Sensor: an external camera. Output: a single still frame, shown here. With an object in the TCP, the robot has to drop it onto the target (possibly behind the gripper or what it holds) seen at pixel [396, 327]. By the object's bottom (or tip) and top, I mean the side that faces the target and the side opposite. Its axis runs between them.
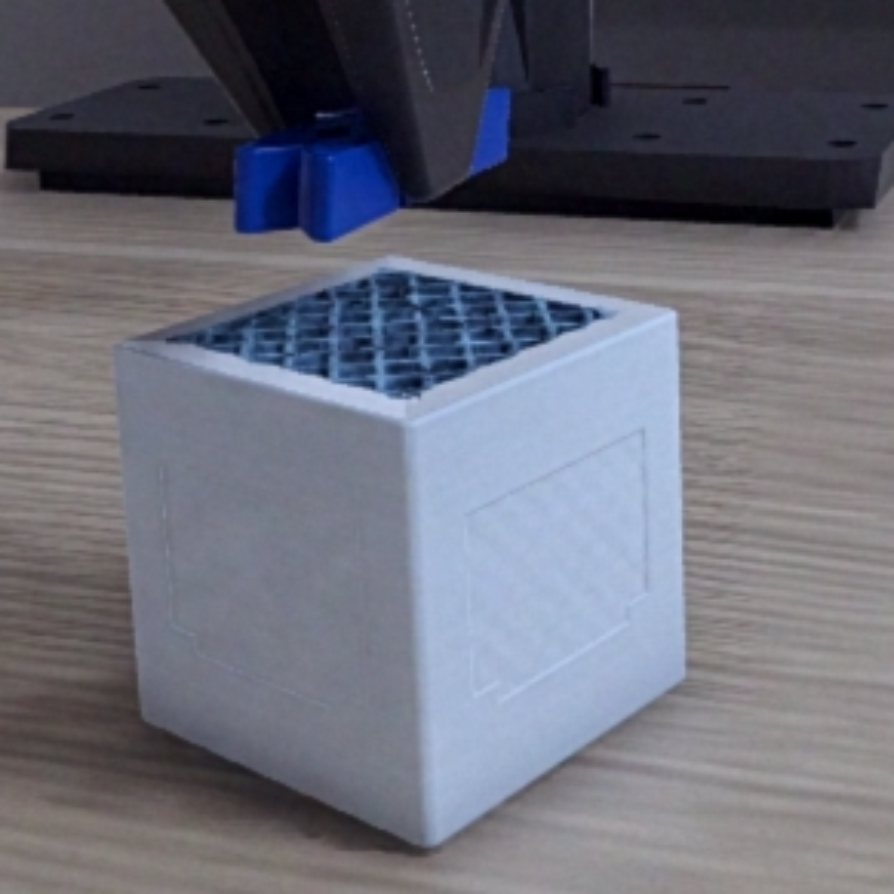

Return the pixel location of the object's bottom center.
(382,194)
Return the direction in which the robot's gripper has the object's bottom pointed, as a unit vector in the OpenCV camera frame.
[-0.04, 0.98, 0.17]
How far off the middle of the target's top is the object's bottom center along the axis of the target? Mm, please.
11.6 mm
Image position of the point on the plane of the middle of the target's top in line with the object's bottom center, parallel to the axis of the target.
(388,309)
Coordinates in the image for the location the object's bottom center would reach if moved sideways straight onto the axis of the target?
(390,209)
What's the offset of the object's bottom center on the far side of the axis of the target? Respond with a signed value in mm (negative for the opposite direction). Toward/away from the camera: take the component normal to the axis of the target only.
6.3
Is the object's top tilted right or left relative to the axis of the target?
Right
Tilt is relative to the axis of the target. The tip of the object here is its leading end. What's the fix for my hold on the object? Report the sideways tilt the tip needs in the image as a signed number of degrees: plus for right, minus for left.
4°
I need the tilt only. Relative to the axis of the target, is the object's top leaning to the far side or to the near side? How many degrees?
1 deg to the far side
